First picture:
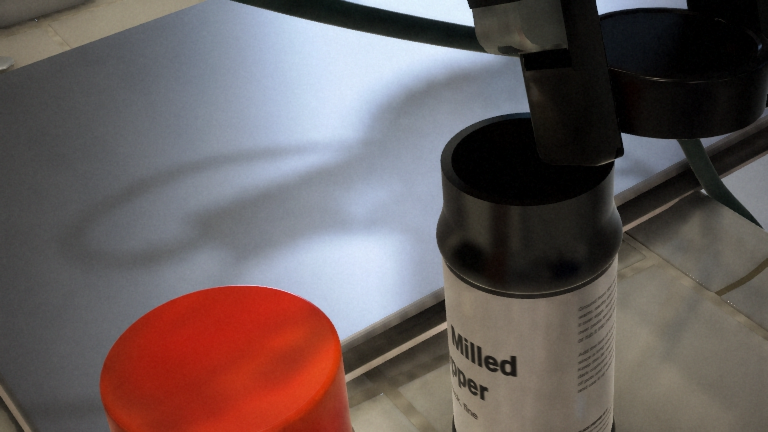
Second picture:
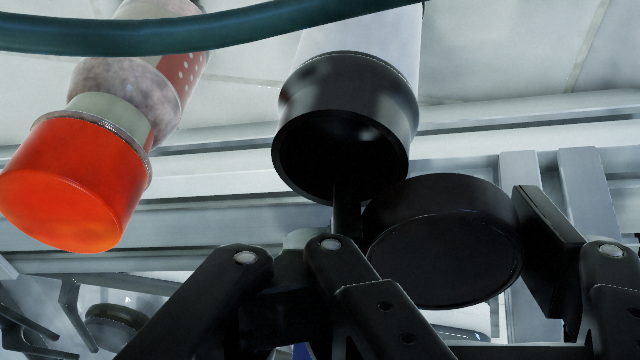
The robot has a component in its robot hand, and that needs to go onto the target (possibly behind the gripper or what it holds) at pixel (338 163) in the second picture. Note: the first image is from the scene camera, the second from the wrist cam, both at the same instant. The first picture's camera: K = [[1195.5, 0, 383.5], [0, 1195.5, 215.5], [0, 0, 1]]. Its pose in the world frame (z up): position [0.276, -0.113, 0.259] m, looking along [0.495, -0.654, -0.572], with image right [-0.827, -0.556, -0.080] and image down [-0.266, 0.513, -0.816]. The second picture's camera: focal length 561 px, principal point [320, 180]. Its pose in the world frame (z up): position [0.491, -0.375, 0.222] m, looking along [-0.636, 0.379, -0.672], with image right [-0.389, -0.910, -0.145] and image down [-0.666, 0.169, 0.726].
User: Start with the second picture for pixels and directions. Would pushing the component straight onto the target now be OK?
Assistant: No. Tilt the component's back end 6 degrees left and 3 degrees away from the camera, pivoting on its leading end. Shift the component 30 mm left and 13 mm towards the camera. Then slide it straight on.
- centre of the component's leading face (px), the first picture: [663, 97]
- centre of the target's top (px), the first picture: [526, 155]
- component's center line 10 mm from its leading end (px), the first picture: [667, 56]
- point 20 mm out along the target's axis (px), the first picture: [525, 79]
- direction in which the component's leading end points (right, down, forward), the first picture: [0.02, 0.87, 0.50]
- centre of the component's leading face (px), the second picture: [436, 227]
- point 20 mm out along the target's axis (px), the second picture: [329, 216]
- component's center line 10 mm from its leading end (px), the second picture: [440, 255]
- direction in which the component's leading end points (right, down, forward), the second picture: [0.05, -0.70, 0.71]
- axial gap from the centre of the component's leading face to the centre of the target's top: 10 mm
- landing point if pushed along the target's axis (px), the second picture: [436, 202]
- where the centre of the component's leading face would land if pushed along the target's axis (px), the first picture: [661, 133]
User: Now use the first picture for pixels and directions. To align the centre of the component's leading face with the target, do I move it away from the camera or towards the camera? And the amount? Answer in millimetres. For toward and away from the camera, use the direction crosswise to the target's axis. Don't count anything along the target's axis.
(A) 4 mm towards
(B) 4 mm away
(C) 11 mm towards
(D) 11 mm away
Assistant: C
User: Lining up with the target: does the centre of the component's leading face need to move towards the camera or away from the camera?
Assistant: towards
